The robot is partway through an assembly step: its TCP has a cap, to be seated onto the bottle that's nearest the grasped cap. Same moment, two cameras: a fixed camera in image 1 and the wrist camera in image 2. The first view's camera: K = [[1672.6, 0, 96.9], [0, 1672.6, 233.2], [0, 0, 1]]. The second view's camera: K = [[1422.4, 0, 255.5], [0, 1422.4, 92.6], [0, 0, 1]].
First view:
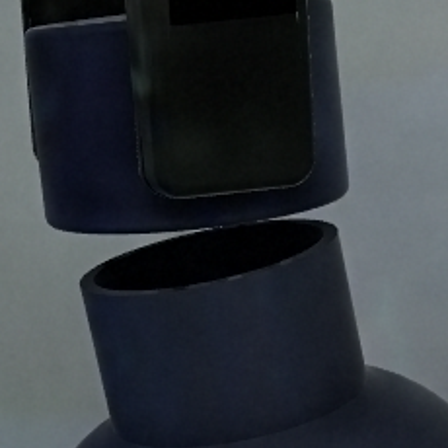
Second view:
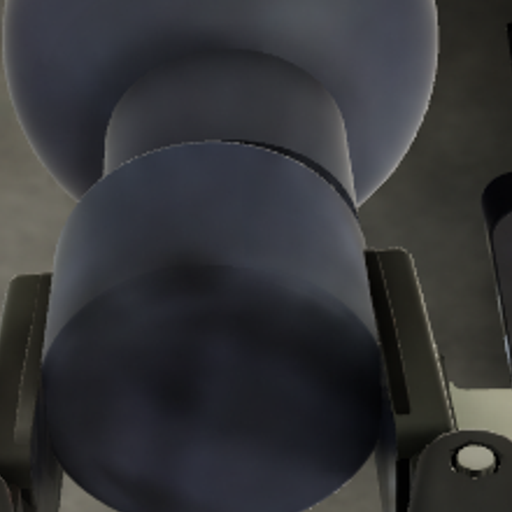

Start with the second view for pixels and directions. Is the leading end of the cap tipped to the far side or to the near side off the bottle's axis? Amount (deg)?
far side, 6°

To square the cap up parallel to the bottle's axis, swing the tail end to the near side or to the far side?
far side

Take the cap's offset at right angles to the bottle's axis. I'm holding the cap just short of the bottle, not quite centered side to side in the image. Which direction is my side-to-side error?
Leftward.

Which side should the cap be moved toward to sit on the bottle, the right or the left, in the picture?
right

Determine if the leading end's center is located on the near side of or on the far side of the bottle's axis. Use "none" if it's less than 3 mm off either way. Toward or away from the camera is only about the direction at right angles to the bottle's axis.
none

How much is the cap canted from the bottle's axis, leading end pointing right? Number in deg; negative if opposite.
0
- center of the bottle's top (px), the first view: (207, 255)
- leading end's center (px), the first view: (197, 208)
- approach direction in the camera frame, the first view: [0.22, 0.96, 0.18]
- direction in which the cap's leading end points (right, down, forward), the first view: [0.12, 0.98, 0.15]
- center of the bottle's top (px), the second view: (230, 242)
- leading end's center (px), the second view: (211, 269)
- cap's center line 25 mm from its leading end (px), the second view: (213, 397)
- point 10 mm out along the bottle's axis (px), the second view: (232, 293)
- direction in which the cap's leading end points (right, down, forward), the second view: [-0.04, -0.50, 0.86]
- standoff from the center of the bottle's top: 6.2 mm
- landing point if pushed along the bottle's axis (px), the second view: (210, 238)
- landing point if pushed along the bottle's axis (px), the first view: (206, 251)
